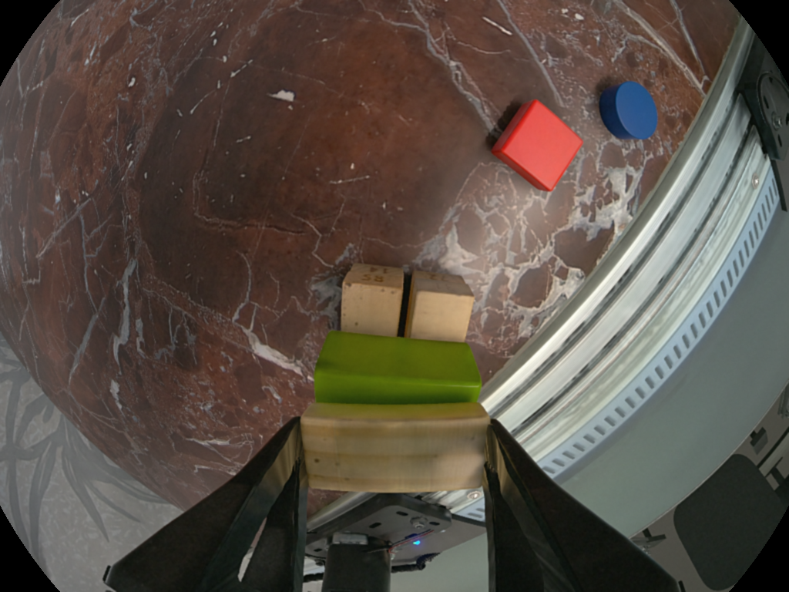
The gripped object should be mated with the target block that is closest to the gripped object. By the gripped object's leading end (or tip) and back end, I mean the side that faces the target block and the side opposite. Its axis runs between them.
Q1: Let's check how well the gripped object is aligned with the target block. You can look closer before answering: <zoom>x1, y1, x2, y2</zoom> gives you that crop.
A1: <zoom>270, 240, 590, 560</zoom>
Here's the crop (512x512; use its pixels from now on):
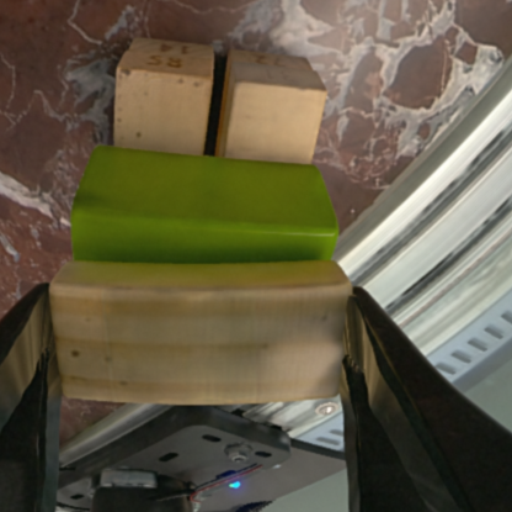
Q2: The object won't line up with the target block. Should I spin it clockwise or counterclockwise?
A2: Spin it 7° clockwise.
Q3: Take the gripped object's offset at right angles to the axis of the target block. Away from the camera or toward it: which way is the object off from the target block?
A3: away
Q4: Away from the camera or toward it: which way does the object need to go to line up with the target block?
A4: toward
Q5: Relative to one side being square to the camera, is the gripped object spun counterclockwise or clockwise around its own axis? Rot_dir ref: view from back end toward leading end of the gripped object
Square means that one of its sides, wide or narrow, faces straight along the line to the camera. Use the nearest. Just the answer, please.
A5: Counterclockwise
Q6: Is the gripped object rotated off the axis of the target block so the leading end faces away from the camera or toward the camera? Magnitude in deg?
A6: Away, 21°
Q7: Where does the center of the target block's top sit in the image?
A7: [200, 272]
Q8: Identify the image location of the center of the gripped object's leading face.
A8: [201, 319]
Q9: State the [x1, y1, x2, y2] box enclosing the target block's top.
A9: [67, 207, 342, 319]
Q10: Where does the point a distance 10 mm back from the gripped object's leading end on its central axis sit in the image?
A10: [200, 342]
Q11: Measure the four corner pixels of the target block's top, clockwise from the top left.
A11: [67, 207], [342, 232], [312, 319], [74, 299]
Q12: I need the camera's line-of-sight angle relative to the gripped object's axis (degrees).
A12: 28°
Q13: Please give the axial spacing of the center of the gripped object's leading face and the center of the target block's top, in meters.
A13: 0.0090 m
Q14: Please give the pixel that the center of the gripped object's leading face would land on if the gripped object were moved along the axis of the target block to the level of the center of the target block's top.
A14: [202, 291]
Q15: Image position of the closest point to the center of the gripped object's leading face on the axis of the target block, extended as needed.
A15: [199, 300]
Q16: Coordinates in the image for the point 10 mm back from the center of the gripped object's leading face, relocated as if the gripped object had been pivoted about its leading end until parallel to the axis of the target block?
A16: [200, 354]
